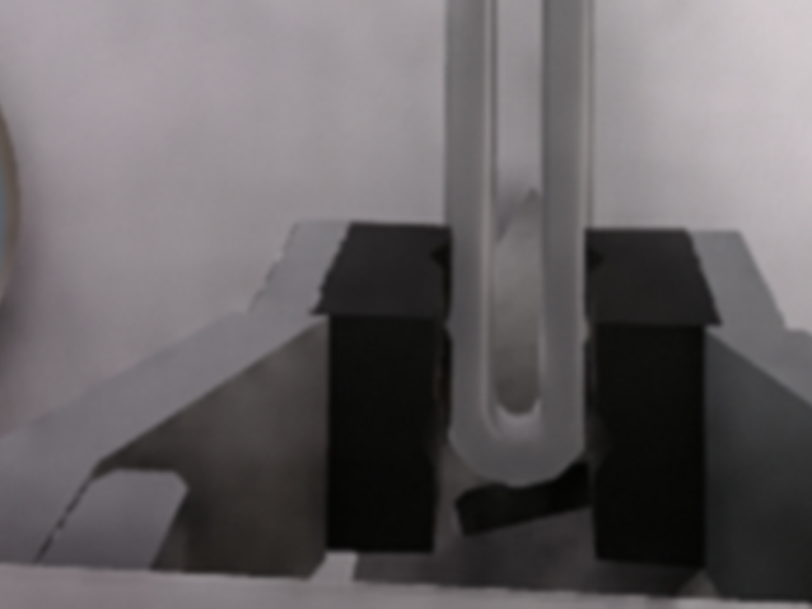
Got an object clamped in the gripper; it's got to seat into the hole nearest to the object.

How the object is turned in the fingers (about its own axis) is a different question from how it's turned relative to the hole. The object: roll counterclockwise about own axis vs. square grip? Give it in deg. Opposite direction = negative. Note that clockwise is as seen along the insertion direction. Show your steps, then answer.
Across its leading end, its midline runs from x=473, y=476 to x=560, y=479
Square in the fingers, that would run from x=473, y=476 to x=560, y=480
So it's rolled about 1° counterclockwise
So: 1

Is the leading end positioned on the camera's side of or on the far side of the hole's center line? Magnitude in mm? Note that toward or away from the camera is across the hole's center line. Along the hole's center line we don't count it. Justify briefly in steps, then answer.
Leading end at x=517, y=478, hole at x=530, y=496
Gap along the axis ≈ 3.2 mm
Pushed straight in, it lands at x=526, y=511
Its miss has a component of 11.6 px towards the camera
Scale that way ≈ 8.41 px/mm
Offset = 11.6 / 8.41 = 1.4 mm
So: 1.4 mm to the camera's side

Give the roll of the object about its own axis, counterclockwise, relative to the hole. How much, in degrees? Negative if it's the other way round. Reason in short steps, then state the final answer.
Across its leading end, its midline runs from x=473, y=476 to x=560, y=479
Matched to the hole, that would run from x=473, y=476 to x=560, y=480
So it's rolled about 1° counterclockwise
So: 1

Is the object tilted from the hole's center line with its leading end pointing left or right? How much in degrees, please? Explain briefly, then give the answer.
Leading end at x=517, y=478
30 mm back along its center line: x=518, y=153
If it were straight, that would be at x=431, y=166
The difference has a component of 87.1 px right
At about 10.6 px/mm, that's 87.1 / 10.6 = 8.2 mm
Its back end leans asin(8.2 / 30) = 16° that way, so its leading end points left
So: 16 degrees left

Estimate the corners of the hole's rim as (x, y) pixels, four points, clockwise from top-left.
x=455, y=492, x=607, y=455, x=612, y=501, x=449, y=540
